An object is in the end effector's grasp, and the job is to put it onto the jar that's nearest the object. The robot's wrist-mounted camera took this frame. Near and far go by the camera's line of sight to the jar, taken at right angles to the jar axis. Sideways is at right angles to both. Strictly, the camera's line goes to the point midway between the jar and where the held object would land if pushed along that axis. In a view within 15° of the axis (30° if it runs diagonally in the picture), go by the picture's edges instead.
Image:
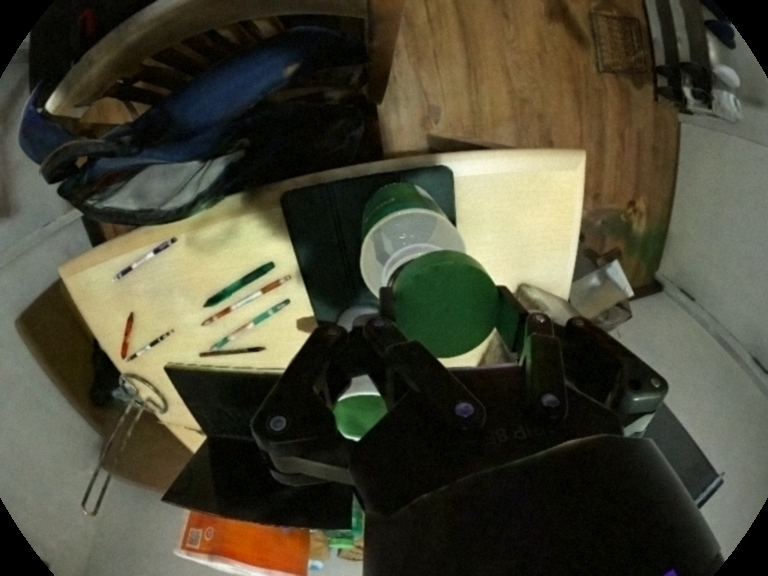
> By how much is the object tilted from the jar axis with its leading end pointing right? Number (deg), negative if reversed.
1
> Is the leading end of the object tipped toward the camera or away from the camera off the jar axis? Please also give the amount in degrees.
away, 7°
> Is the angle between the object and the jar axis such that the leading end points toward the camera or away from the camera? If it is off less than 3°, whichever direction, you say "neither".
away
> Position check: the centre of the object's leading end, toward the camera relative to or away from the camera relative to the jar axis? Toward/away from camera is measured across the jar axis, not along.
toward
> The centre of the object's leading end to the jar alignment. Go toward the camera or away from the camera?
away
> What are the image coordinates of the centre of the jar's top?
[423, 291]
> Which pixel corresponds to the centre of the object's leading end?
[442, 299]
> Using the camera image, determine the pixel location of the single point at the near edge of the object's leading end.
[426, 253]
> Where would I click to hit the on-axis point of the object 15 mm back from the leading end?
[447, 312]
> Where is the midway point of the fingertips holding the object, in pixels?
[443, 296]
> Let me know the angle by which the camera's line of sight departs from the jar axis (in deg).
34°
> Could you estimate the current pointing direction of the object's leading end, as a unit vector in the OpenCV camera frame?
[0.00, -0.42, 0.91]
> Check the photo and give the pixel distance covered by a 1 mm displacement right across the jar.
1.6
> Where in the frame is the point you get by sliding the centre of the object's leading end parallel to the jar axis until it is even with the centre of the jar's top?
[436, 283]
